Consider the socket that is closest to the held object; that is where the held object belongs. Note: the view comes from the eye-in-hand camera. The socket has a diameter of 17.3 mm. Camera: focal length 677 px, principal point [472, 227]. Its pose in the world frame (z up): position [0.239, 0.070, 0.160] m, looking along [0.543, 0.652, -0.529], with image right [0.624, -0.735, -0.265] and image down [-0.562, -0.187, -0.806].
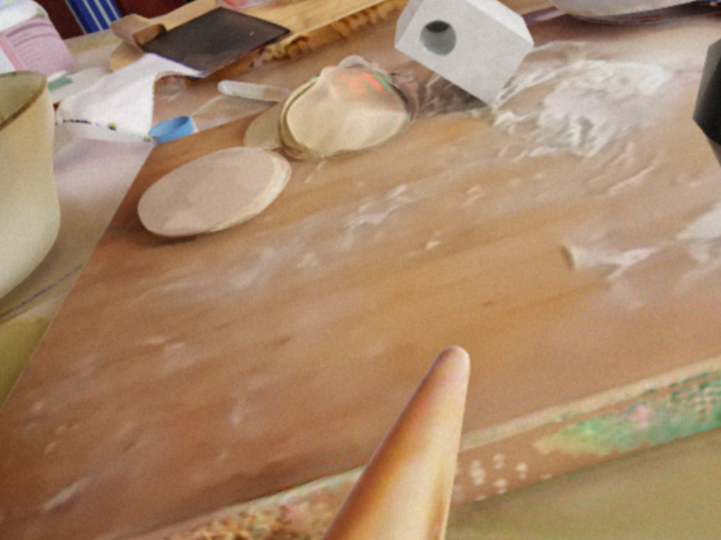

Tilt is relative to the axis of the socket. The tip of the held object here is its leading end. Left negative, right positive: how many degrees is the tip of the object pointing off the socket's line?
17°
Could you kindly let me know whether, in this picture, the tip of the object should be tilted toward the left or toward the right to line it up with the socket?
The tip should be tilted toward the left.
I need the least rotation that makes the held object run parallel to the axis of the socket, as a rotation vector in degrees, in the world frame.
[3, -3, 17]
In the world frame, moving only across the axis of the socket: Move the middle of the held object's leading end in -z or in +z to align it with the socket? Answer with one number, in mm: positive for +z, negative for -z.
0
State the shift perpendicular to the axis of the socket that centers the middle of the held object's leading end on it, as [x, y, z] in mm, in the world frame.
[0.0, 0.0, 0.3]
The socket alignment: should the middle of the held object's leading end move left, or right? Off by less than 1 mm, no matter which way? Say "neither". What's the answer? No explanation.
neither
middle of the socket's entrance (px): [438, 38]
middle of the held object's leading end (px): [457, 351]
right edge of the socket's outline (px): [456, 38]
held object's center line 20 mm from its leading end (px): [429, 426]
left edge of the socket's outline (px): [419, 39]
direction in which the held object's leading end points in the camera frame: [0.24, -0.52, 0.82]
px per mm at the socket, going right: 2.1
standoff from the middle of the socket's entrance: 213 mm
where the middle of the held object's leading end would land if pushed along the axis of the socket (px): [438, 39]
